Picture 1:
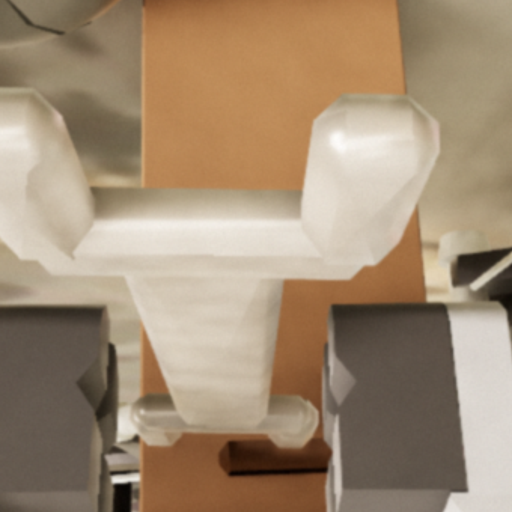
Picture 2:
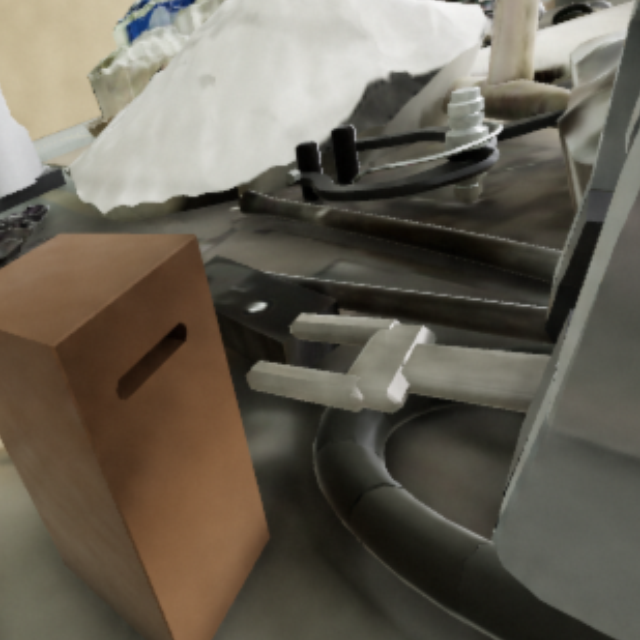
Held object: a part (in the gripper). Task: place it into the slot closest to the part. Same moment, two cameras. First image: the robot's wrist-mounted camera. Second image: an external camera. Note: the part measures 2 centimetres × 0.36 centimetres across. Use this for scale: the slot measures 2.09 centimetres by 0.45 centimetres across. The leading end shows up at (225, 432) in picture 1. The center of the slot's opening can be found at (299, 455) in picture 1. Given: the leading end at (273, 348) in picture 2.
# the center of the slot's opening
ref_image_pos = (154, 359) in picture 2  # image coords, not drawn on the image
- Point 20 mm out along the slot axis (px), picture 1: (305, 422)
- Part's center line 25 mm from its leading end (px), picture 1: (221, 401)
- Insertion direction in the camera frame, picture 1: [0.00, 0.42, 0.91]
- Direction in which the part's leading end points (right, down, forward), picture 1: [-0.01, 0.34, 0.94]
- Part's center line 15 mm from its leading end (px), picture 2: (379, 362)
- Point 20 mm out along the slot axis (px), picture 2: (259, 388)
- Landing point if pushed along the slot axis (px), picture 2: (182, 330)
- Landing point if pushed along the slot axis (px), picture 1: (228, 461)

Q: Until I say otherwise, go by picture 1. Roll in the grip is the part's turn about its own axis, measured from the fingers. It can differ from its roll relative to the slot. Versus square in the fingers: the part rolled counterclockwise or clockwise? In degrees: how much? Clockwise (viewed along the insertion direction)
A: 1 degree clockwise

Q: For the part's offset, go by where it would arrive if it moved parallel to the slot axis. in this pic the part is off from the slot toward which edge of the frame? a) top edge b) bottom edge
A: b

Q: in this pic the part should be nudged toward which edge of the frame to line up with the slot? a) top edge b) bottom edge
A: a

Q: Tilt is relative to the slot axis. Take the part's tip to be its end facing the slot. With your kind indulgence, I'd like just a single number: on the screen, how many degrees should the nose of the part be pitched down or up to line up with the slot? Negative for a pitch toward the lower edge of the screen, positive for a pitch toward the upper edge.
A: -5°

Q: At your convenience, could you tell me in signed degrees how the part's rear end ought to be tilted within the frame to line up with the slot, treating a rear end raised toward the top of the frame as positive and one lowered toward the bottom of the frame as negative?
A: +5°

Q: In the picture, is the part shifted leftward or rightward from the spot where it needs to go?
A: It's shifted leftward.

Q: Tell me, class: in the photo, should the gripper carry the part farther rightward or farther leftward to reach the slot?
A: It should carry it farther rightward.

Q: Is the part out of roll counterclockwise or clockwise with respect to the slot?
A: Clockwise

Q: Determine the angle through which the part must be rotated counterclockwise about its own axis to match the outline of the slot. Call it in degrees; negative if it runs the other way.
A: +3
